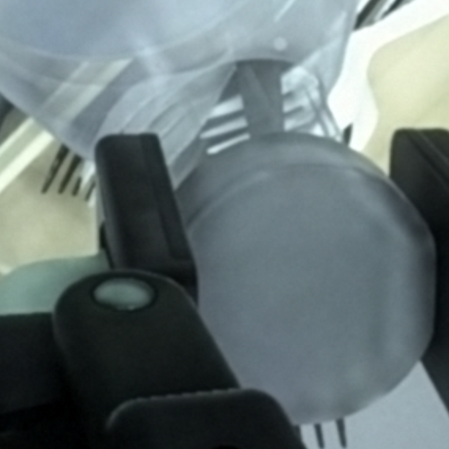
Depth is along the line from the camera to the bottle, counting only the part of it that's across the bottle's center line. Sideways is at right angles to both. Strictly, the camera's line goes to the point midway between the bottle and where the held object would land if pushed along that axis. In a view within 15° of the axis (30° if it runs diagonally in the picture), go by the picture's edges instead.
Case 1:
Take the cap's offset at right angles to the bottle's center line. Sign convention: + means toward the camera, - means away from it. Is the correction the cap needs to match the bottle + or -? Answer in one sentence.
The correction is -.
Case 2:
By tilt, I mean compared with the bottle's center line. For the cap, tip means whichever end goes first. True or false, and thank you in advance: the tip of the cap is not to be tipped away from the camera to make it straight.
True
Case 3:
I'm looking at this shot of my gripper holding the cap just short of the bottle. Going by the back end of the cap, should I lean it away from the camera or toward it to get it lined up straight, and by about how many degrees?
Away from the camera, 26°
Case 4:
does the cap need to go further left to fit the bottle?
no
